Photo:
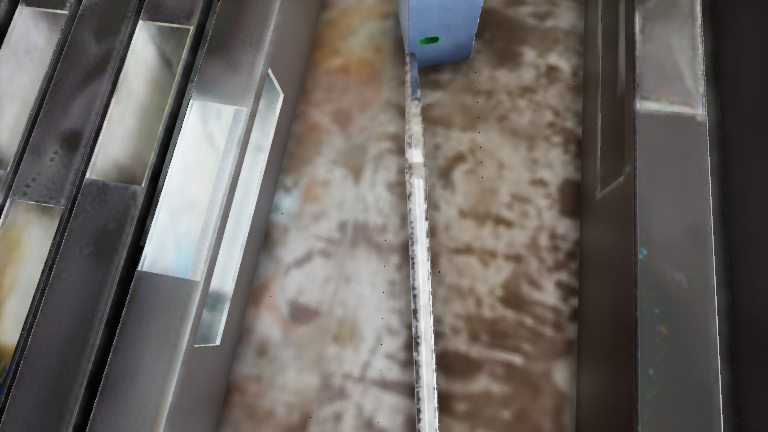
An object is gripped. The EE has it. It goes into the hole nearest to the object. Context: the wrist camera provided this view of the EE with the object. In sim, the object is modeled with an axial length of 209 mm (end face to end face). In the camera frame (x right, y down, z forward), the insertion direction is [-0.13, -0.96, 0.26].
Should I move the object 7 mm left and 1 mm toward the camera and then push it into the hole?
Not yet. That move goes the wrong way. Tilt the object's back end 6 deg right and 6 deg away from the camera, pivoting on its leading end. Move the object 7 mm right and 1 mm toward the camera. Then slide it straight in.

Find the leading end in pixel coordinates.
[410, 52]

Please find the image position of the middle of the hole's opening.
[429, 40]

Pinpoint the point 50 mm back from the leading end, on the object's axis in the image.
[417, 185]

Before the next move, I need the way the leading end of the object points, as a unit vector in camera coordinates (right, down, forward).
[-0.02, -0.94, 0.34]

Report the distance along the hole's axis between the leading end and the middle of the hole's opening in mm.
2 mm

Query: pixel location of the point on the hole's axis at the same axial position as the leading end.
[430, 46]

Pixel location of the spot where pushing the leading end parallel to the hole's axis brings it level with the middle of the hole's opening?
[409, 47]
